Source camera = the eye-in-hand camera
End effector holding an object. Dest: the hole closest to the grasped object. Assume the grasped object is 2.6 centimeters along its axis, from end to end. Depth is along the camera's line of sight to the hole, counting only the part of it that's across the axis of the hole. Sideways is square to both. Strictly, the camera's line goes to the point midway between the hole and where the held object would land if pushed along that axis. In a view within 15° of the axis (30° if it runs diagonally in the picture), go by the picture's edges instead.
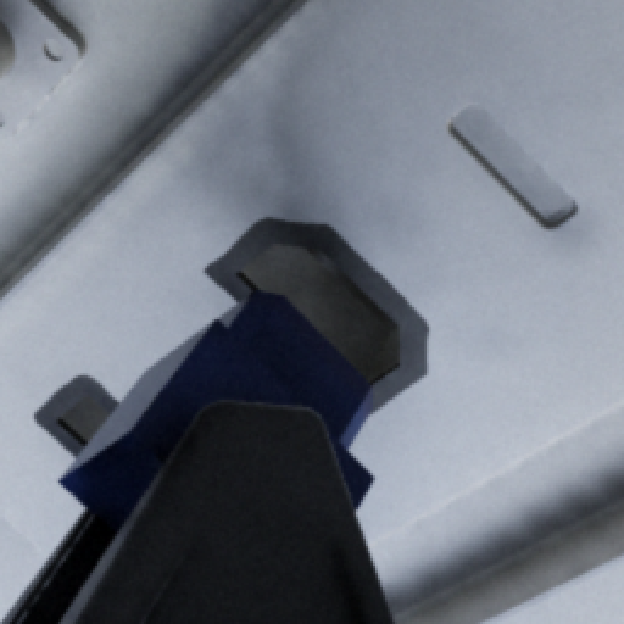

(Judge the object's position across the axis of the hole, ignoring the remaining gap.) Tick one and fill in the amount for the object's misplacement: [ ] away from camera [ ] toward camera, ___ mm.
Toward camera, 2 mm

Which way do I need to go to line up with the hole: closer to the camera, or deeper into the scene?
Deeper into the scene.

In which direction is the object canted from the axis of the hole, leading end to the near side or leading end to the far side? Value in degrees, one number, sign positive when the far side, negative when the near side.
-4

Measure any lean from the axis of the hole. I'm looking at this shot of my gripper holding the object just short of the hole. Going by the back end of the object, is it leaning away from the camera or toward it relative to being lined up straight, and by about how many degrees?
Away from the camera, 4°
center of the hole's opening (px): [326, 312]
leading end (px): [303, 357]
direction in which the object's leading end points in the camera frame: [0.43, -0.59, 0.68]

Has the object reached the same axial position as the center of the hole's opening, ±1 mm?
no
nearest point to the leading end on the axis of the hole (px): [295, 366]
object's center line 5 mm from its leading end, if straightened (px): [286, 388]
